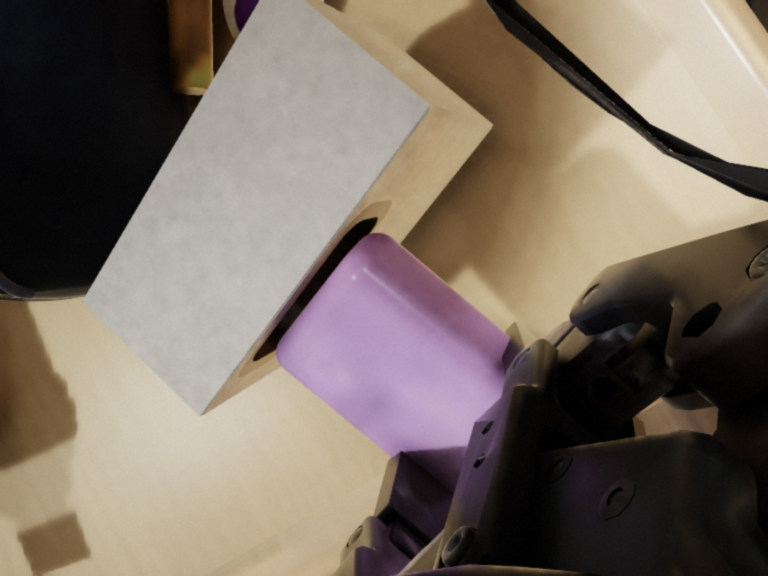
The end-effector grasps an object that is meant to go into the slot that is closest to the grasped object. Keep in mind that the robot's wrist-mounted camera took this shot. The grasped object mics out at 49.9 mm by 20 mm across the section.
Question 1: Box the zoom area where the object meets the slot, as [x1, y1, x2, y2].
[160, 120, 510, 470]
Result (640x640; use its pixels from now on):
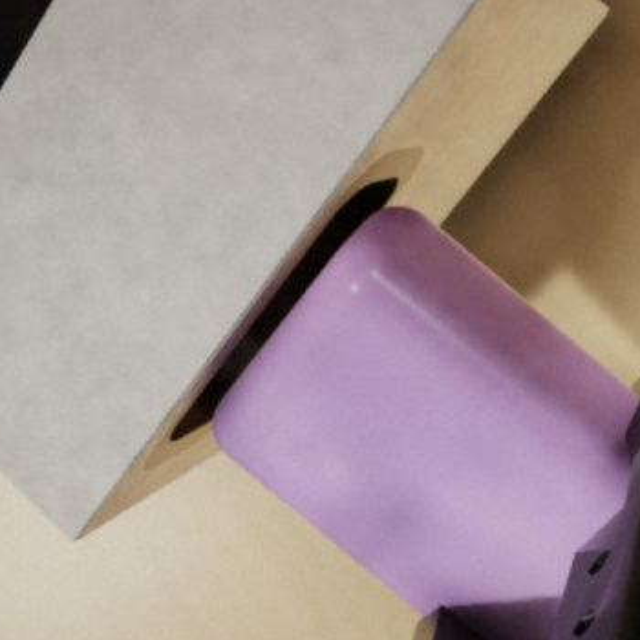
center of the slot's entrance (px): (283,311)
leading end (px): (289,315)
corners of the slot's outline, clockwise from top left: (354,186), (408,173), (226,412), (156,451)
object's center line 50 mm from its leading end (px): (553,534)
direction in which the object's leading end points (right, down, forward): [-0.77, -0.64, -0.04]
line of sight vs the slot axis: 78 degrees
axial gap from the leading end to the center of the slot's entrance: 2.8 mm
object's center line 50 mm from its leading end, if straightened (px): (551,553)
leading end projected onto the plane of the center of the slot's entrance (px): (274,302)
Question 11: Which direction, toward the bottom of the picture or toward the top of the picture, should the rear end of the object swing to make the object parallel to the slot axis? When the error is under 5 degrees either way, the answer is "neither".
neither
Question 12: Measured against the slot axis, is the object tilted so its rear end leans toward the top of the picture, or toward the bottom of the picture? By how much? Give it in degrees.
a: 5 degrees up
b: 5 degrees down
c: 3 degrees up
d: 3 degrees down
c
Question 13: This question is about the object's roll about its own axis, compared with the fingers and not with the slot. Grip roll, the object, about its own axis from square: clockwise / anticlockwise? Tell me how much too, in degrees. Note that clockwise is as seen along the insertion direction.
anticlockwise, 29 degrees
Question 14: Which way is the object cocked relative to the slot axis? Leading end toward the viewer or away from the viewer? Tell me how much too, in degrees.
toward, 10 degrees
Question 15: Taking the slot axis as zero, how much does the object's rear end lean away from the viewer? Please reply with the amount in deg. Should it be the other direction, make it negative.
10
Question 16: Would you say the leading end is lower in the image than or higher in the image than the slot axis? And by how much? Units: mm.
higher, 0.2 mm
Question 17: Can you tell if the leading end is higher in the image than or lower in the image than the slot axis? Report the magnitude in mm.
higher, 0.2 mm
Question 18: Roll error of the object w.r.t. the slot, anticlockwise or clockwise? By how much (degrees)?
anticlockwise, 20 degrees
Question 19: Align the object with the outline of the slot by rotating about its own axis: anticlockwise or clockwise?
clockwise
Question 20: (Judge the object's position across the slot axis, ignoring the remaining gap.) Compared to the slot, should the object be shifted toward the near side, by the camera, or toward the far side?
Toward the far side, 9.1 mm.
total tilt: 10 degrees
